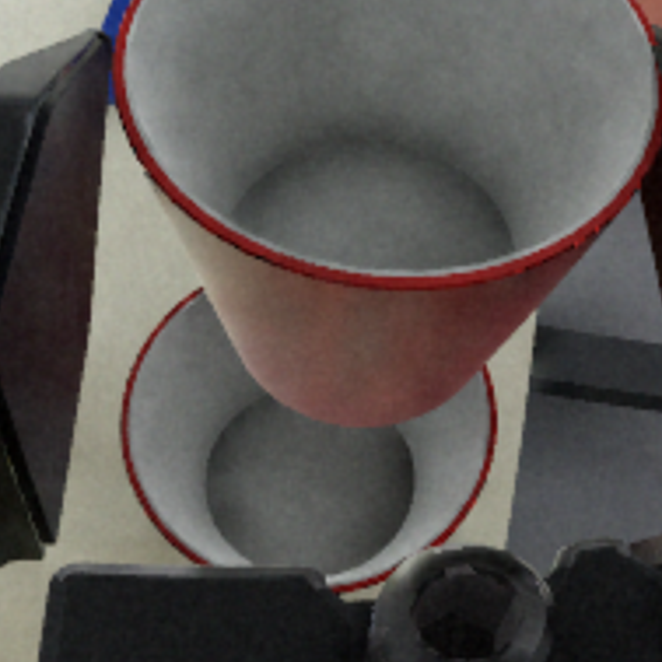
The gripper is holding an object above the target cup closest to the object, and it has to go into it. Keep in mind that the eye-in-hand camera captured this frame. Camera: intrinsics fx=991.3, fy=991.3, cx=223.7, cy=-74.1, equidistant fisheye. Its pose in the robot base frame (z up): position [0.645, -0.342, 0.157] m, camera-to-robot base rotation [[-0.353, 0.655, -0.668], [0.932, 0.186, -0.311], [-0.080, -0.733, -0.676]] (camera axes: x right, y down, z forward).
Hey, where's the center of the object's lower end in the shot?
(362, 308)
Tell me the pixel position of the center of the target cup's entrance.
(308, 414)
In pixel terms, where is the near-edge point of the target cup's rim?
(297, 585)
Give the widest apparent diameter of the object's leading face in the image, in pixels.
266 px
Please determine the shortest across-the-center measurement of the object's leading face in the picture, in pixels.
225 px
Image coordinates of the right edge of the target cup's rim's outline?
(486, 415)
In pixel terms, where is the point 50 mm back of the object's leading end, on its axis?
(394, 45)
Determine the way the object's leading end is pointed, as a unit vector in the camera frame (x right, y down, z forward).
[0.04, 0.79, 0.62]
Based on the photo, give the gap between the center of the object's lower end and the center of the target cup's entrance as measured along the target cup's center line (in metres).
0.016 m
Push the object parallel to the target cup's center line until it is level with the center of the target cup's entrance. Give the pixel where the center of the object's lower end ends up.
(358, 353)
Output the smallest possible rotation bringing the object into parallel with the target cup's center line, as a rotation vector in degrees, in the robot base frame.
[0, 5, 0]
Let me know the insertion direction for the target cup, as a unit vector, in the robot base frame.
[0.00, 0.00, -1.00]
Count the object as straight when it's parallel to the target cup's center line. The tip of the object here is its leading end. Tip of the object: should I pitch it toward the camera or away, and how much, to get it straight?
Away, 5°
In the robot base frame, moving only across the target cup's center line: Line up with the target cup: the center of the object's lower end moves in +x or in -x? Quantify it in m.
+x, 0.011 m
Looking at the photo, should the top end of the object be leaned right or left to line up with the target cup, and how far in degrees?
Left, 2°
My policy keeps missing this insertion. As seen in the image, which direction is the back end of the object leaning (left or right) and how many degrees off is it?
Right, 2 degrees
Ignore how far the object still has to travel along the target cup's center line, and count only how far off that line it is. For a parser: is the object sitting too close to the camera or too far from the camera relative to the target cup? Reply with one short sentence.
It is too far from the camera.
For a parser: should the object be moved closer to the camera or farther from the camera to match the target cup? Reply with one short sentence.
It should be moved closer to the camera.
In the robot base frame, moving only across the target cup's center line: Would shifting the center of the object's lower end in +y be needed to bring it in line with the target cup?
No
